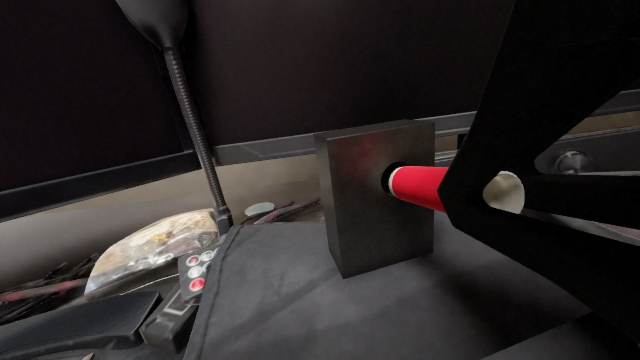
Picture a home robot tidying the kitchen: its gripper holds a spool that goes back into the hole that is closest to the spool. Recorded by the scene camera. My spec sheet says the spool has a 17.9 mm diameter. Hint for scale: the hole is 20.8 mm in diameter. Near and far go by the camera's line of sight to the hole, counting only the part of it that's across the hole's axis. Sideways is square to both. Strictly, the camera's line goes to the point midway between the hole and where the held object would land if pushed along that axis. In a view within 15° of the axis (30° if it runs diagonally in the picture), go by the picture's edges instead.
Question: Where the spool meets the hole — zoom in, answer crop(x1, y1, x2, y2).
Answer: crop(300, 120, 490, 310)
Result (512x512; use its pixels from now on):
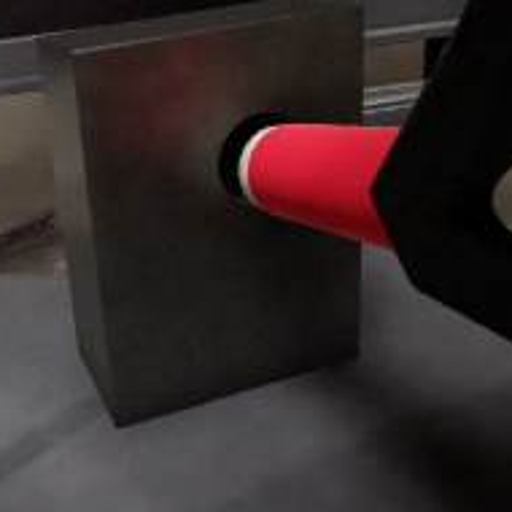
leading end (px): (277, 168)
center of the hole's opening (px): (263, 159)
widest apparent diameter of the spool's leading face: 86 px
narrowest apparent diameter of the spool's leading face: 77 px
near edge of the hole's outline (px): (224, 140)
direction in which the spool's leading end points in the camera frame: [-0.19, -0.08, 0.98]
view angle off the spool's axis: 30°
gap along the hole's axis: 10.0 mm
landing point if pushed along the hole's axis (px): (251, 155)

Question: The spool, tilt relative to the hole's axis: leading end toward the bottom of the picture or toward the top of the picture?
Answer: down

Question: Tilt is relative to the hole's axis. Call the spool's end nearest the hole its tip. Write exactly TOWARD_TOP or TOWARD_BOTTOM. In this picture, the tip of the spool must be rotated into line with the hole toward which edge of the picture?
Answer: TOWARD_TOP

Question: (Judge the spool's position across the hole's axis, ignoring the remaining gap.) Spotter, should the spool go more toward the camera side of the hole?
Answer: No

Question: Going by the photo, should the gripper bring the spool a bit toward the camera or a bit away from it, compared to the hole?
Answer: A bit away from the camera, 3.1 mm.

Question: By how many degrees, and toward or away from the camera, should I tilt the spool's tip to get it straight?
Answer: 7 degrees, toward the camera.
